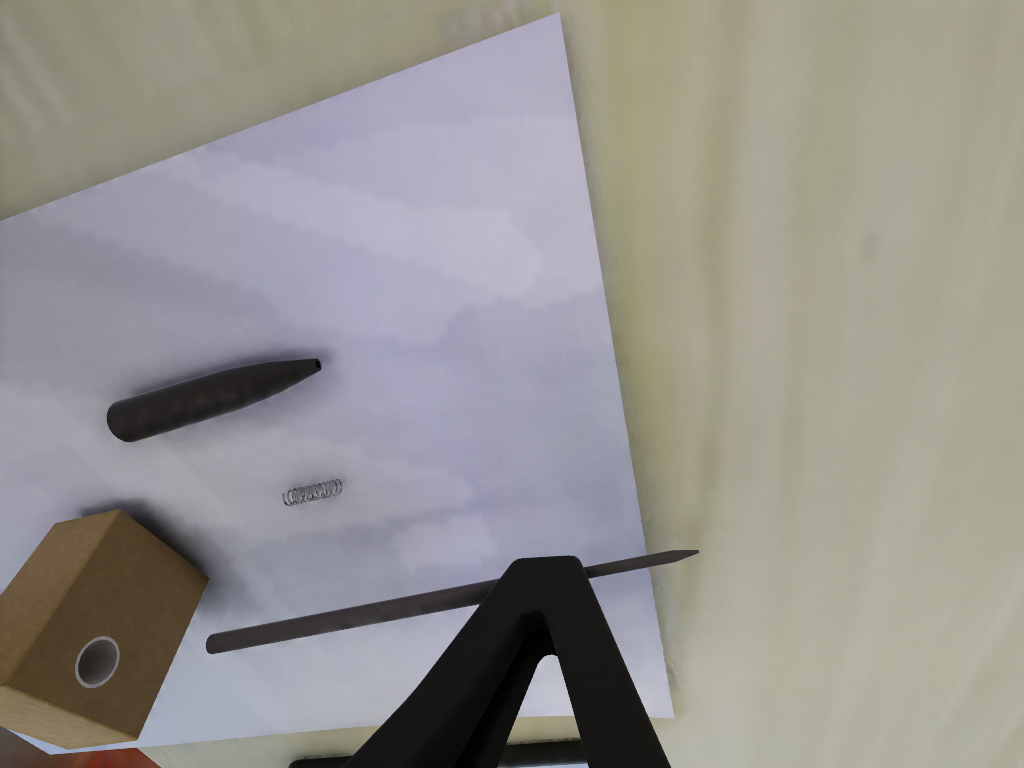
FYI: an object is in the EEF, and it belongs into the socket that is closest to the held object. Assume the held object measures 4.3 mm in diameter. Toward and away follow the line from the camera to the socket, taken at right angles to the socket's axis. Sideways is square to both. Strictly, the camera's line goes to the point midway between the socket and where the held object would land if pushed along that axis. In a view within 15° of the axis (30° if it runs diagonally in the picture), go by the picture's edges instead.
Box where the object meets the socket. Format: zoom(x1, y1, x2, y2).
zoom(0, 378, 390, 768)
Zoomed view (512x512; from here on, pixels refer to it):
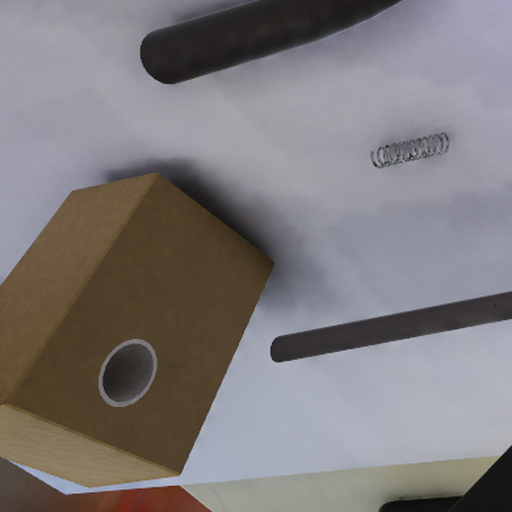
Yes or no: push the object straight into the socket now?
Yes. It's lined up and straight, so guide it straight in.
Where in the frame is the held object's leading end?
(279,349)
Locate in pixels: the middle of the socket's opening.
(129,372)
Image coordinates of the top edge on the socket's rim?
(132,343)
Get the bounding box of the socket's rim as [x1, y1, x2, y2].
[102, 343, 153, 402]
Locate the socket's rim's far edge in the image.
(153,368)
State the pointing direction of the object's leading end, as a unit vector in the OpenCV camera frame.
[-0.96, 0.24, 0.14]
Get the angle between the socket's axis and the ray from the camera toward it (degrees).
41
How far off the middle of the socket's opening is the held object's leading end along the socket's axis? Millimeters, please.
33.8 mm
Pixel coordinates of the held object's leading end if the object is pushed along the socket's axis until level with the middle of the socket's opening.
(120,375)
